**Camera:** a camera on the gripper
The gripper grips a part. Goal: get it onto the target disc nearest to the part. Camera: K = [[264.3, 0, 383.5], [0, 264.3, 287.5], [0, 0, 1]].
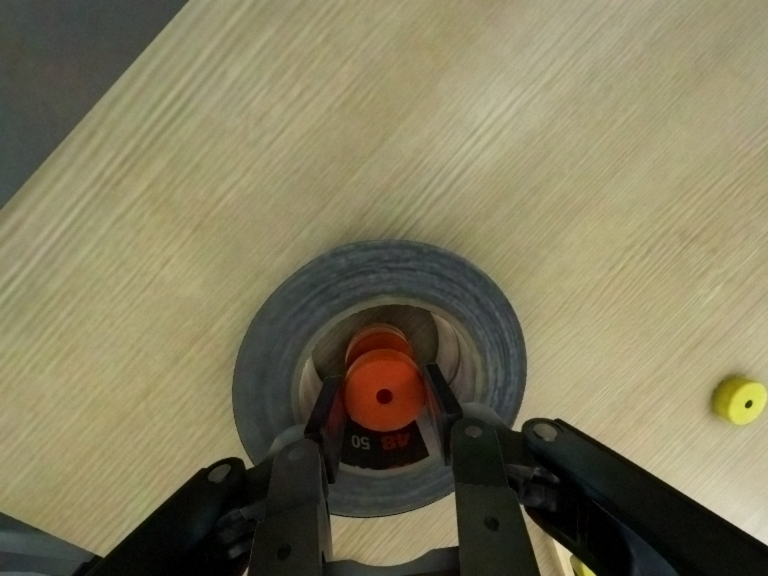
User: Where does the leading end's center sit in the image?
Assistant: [383, 383]
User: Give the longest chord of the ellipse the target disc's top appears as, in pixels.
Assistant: 69
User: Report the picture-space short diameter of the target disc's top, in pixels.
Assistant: 62
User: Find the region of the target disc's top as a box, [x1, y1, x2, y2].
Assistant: [346, 333, 414, 397]
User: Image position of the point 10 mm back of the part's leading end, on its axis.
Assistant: [384, 396]
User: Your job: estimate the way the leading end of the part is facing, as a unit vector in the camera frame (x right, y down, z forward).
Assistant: [-0.02, -0.19, 0.98]
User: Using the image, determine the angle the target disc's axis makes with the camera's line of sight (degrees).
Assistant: 28
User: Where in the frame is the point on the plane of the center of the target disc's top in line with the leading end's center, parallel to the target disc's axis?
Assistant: [380, 371]
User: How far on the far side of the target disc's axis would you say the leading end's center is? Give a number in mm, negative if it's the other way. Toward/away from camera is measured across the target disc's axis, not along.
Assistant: 3
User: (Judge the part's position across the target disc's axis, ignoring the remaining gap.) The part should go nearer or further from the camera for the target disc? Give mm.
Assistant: Nearer, 3 mm.
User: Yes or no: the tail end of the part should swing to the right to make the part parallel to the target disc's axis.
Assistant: yes
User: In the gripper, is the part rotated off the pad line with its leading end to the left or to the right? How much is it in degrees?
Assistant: 0 deg
